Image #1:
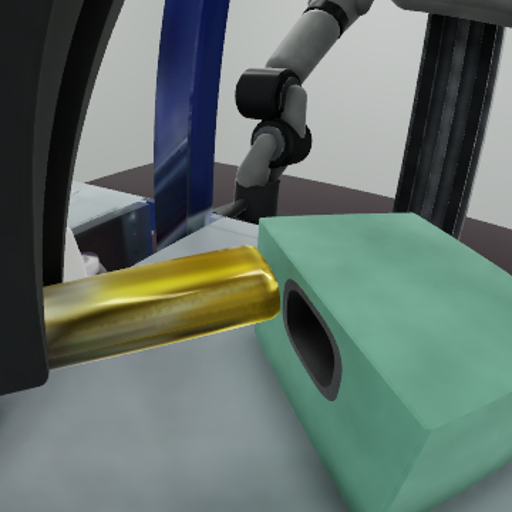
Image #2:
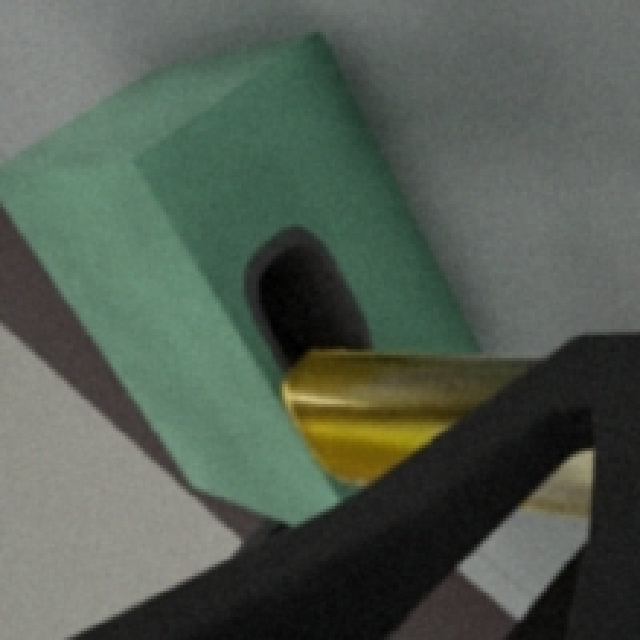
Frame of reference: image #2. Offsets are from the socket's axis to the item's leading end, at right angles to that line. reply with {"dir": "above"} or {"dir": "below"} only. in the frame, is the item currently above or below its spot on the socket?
{"dir": "below"}

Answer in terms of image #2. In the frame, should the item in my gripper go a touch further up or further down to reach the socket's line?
up

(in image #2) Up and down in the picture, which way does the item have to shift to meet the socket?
Up

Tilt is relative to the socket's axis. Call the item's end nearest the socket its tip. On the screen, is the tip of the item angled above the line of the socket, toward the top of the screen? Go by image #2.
No

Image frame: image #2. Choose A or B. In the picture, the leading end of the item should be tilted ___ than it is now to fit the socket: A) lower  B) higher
B

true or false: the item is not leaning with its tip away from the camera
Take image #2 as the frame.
true
